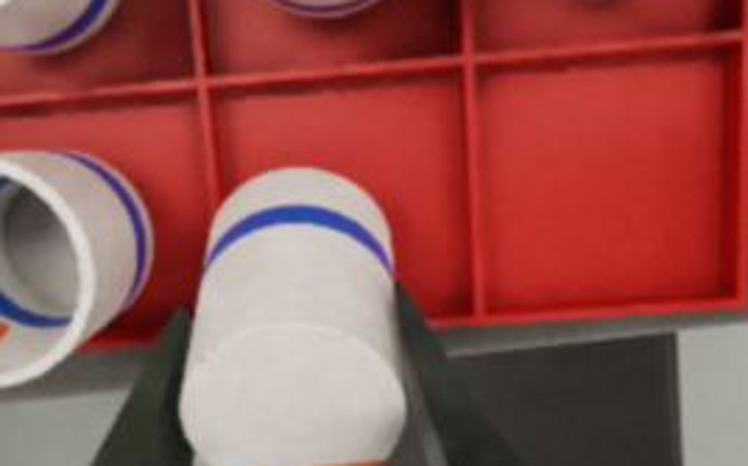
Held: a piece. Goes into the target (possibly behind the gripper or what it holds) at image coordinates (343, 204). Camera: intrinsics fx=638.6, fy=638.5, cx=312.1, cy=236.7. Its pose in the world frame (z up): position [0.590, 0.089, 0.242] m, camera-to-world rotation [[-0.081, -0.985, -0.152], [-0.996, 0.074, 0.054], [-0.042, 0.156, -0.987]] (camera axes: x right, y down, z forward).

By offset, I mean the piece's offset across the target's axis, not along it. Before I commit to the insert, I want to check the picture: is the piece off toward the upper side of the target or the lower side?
It's off toward the lower side in the picture.
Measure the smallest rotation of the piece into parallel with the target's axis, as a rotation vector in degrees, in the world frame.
[-1, 19, 0]
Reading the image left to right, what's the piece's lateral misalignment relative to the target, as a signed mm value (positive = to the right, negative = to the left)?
-12.4 mm
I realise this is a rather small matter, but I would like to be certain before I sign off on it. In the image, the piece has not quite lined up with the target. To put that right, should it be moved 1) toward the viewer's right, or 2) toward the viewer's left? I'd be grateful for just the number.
1
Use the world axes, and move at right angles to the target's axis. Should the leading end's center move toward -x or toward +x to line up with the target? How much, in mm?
+x, 11.6 mm
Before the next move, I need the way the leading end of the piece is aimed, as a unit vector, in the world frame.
[0.32, 0.01, -0.95]
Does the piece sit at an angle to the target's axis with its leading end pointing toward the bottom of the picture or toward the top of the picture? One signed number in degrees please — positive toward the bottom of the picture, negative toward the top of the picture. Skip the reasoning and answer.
-19
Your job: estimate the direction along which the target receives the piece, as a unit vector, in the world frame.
[0.00, 0.00, -1.00]
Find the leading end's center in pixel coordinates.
[300, 252]
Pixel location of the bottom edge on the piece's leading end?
[300, 326]
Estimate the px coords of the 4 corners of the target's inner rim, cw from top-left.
[206, 86], [464, 63], [476, 317], [231, 333]
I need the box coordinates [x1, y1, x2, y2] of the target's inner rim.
[206, 63, 476, 333]
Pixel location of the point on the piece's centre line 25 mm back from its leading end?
[298, 300]
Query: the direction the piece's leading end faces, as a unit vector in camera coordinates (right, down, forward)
[0.00, -0.47, 0.89]
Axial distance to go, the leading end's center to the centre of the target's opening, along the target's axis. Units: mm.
Can't tell exactly from nearly end-on: probably 9 to 29 mm. A side view would settle it.
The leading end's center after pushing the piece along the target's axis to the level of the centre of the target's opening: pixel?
[302, 245]
